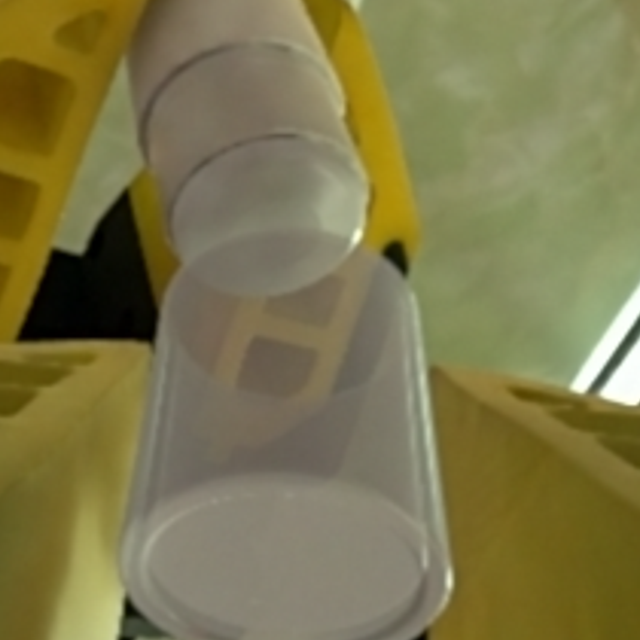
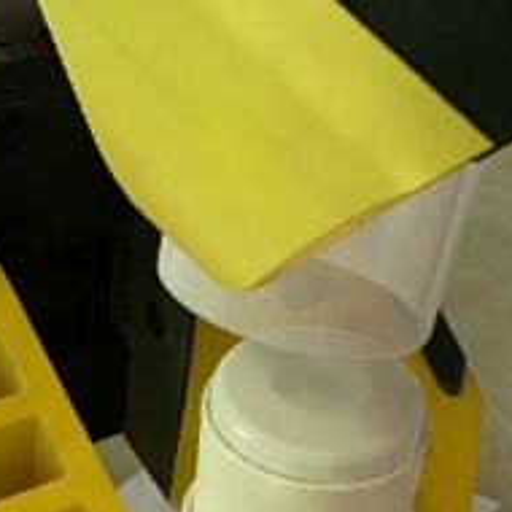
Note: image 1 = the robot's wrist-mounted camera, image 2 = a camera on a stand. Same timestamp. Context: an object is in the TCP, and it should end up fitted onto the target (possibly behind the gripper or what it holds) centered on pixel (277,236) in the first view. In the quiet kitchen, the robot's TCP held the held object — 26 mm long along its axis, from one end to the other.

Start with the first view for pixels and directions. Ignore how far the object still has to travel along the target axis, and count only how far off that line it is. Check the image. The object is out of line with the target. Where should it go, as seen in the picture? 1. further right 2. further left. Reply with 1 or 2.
1

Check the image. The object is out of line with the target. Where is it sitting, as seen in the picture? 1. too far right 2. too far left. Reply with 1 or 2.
2

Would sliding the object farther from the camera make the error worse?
Yes

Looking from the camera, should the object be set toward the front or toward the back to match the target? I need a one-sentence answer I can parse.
It should be set toward the front.

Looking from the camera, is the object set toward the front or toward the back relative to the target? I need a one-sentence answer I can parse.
It is set toward the back.

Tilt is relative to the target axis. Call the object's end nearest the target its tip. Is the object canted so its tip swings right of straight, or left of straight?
Right

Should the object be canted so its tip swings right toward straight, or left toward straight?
Left

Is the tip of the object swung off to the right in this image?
Yes.

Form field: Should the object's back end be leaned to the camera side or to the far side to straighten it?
The back end should be leaned 5.7° to the far side.
